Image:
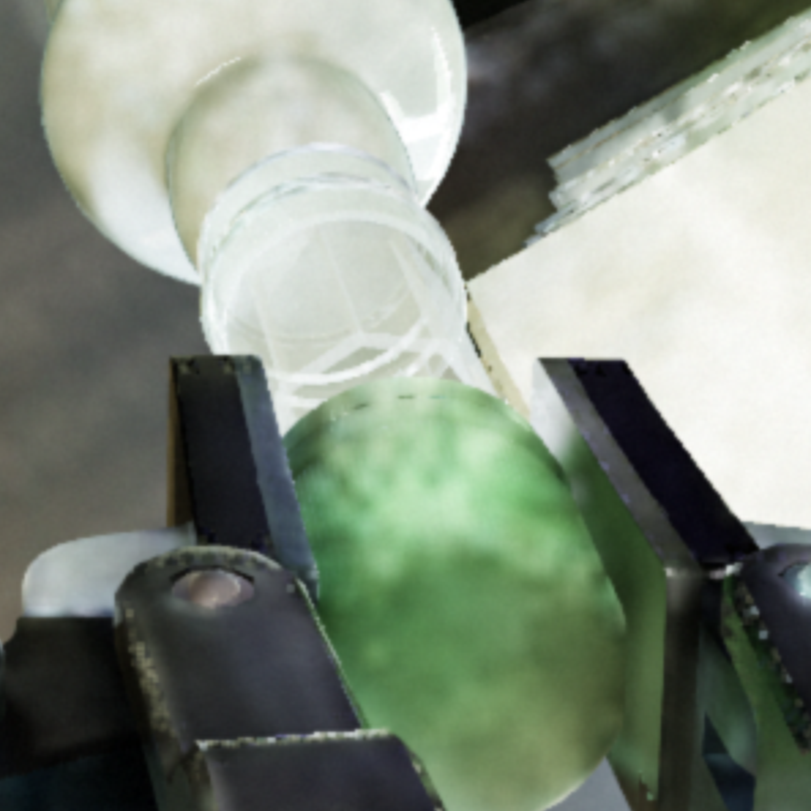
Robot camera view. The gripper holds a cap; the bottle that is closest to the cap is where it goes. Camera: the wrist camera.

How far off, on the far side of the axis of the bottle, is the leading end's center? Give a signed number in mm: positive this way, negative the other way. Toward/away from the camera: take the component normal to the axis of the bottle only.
0
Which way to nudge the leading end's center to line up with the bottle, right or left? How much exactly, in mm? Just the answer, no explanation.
0 mm
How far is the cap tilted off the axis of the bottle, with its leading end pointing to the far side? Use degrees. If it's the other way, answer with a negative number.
+6
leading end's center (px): [405, 515]
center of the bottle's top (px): [380, 433]
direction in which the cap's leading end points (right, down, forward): [-0.02, -0.30, 0.95]
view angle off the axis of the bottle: 37°
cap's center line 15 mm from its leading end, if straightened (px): [452, 642]
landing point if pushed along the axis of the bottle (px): [376, 435]
